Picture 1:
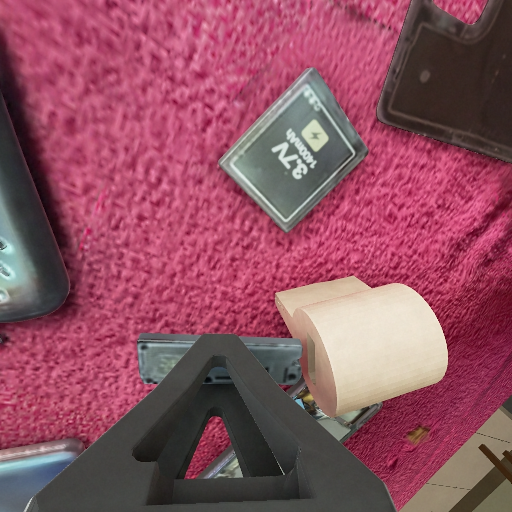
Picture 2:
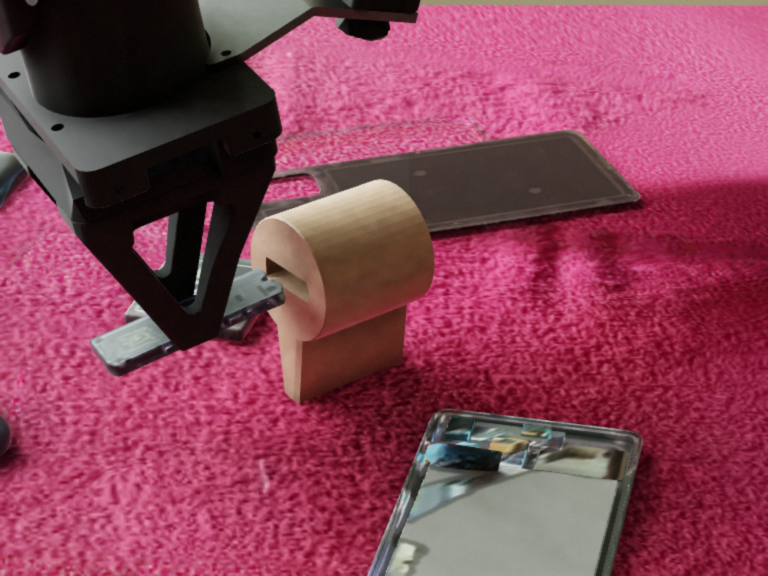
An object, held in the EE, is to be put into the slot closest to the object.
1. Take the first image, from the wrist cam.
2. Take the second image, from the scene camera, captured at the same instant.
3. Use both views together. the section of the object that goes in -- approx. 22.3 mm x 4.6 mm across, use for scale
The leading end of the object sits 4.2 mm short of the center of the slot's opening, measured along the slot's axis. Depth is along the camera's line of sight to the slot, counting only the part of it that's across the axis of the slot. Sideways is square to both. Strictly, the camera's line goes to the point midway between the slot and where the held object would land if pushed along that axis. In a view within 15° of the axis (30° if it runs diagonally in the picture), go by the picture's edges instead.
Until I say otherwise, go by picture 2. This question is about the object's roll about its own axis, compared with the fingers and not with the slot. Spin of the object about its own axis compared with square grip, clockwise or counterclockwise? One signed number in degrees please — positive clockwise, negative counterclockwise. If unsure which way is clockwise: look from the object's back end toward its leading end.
-4
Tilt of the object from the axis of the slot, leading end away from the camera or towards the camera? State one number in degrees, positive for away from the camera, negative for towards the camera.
-15
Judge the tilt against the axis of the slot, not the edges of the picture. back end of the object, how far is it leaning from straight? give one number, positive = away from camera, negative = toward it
+15°
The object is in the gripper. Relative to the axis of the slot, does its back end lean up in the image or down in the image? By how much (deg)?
down, 4°
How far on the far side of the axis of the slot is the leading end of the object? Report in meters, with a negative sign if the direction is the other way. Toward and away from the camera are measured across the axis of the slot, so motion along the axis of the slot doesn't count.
0.000
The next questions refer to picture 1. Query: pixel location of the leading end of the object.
[302, 362]
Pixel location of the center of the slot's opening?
[311, 360]
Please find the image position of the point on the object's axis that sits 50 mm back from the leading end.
[180, 360]
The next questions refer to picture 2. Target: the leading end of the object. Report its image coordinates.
[276, 282]
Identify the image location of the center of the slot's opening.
[287, 280]
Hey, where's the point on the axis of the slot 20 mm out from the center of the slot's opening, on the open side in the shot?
[239, 297]
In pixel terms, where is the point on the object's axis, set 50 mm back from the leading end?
[144, 340]
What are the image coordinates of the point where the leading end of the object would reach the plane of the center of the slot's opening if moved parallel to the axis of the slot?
[286, 279]
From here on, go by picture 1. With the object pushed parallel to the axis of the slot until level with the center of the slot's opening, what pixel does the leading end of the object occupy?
[311, 359]
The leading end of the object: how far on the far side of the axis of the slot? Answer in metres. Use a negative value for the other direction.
0.000
